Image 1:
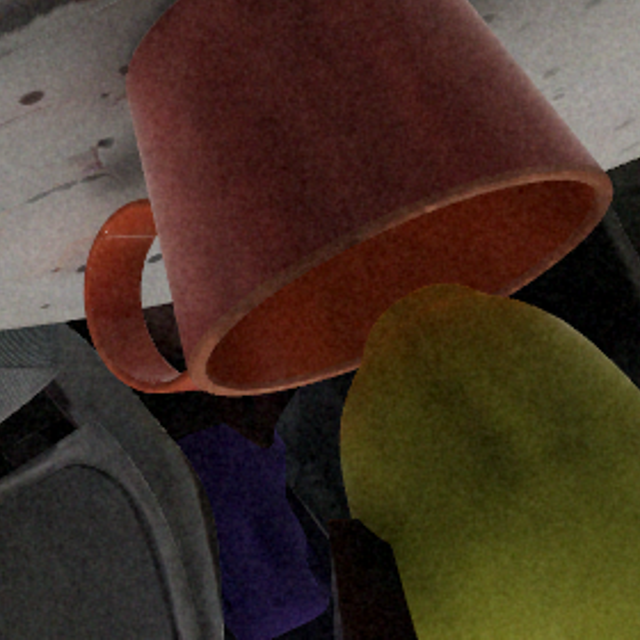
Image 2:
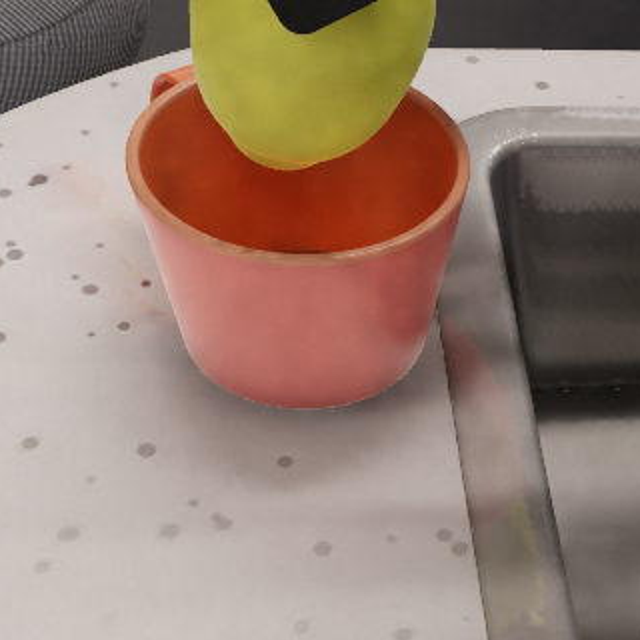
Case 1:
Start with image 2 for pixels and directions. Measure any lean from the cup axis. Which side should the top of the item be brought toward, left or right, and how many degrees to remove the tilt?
Left, 12.0°

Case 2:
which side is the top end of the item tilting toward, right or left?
right

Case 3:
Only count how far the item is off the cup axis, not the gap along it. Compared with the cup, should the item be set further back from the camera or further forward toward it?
Further back

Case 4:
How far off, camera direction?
0.8 mm too close to the camera.

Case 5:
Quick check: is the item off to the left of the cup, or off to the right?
It's off to the left.
